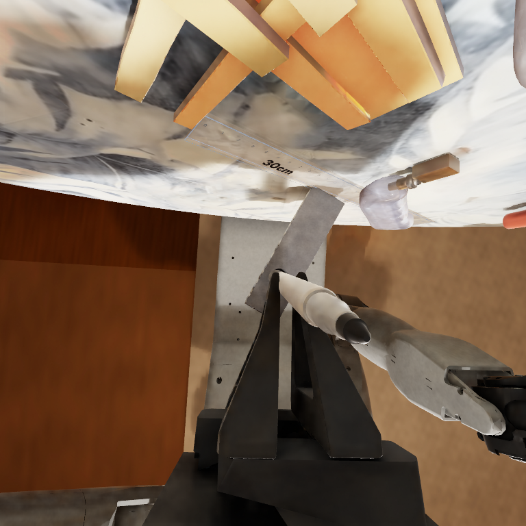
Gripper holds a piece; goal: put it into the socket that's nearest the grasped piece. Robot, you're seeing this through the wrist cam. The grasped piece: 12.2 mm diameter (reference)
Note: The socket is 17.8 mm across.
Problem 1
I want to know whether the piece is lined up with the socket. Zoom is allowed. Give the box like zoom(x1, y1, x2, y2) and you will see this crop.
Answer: zoom(220, 240, 320, 340)
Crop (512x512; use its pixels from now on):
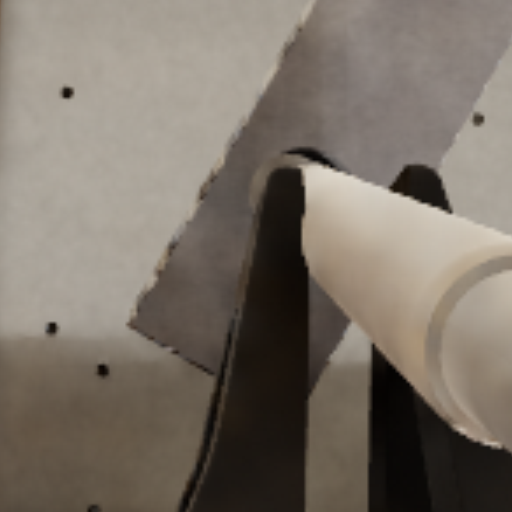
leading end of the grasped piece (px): (286, 192)
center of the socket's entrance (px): (304, 202)
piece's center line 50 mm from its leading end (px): (336, 226)
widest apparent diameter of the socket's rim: 109 px
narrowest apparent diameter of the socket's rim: 107 px
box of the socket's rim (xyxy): [251, 148, 358, 256]
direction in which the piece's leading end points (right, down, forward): [-0.06, -0.02, 1.00]
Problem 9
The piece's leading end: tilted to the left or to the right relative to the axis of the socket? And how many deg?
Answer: left, 1 degree
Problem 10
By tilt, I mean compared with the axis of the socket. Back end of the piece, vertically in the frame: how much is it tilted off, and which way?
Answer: 2°, down
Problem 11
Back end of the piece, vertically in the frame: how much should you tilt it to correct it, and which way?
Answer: 2°, up
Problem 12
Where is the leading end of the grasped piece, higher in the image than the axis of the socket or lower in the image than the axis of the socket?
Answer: higher
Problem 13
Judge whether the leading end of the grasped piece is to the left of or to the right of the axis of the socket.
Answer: left
